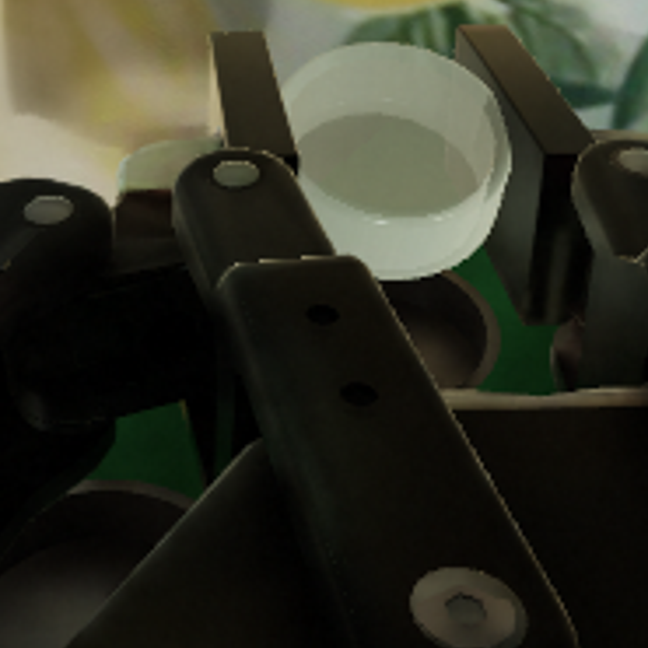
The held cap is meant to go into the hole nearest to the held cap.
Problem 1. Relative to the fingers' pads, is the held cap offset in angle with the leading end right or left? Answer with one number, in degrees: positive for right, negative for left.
1
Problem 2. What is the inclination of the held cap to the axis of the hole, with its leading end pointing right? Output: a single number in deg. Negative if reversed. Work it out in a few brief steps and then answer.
Leading end at [380, 187]
10 mm back along its center line: [390, 134]
If it were straight, that would be at [384, 117]
The difference has a component of 6.5 px right
At about 8.63 px/mm, that's 6.5 / 8.63 = 0.8 mm
Its tail end leans asin(0.8 / 10) = 5° that way, so its leading end points left
=> -5
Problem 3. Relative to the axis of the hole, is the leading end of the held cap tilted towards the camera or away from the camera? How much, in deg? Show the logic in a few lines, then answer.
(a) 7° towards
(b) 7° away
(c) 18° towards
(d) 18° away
If it were straight, the held cap would be seen about 57° from end-on
It's seen about 39° from end-on
Its tail end leans 57 - 39 = 18° towards the camera, so its leading end points away from the camera
=> d
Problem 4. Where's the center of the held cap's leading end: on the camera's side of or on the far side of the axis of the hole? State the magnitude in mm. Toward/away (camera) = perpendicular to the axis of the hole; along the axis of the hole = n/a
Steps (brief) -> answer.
Leading end at [380, 187], hole at [367, 322]
Gap along the axis ≈ 23.3 mm
Pushed straight in, it lands at [370, 338]
Its miss has a component of 15.0 px towards the camera
Scale that way ≈ 4.95 px/mm
Offset = 15.0 / 4.95 = 3.0 mm
=> 3.0 mm to the camera's side
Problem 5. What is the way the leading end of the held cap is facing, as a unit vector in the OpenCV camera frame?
[0.00, 0.71, 0.70]
